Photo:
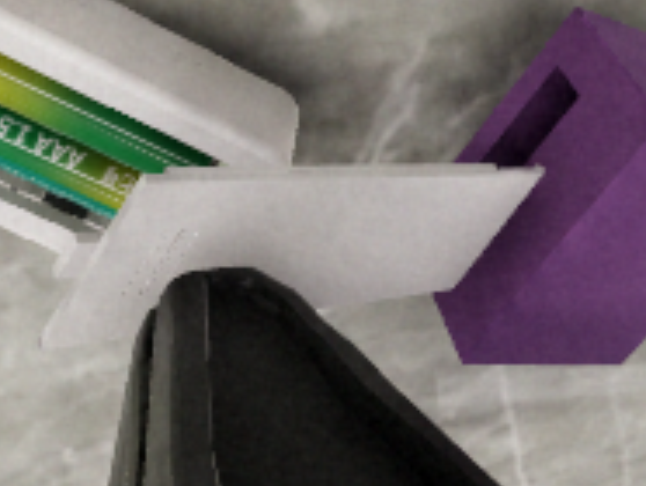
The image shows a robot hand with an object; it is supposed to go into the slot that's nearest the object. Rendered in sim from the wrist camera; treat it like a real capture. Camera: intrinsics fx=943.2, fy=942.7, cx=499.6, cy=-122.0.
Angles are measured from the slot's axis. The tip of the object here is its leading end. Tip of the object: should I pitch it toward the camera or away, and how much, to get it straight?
Toward, 5°

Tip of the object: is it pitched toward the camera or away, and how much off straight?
Away, 5°

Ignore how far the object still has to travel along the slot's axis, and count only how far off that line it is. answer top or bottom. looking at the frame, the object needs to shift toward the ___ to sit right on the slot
top

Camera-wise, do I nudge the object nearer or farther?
farther

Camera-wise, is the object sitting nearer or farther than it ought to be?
nearer

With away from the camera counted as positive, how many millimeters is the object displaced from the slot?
-2.4 mm

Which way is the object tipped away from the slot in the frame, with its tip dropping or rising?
rising

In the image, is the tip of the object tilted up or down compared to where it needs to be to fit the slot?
up

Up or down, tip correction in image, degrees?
Down 7°
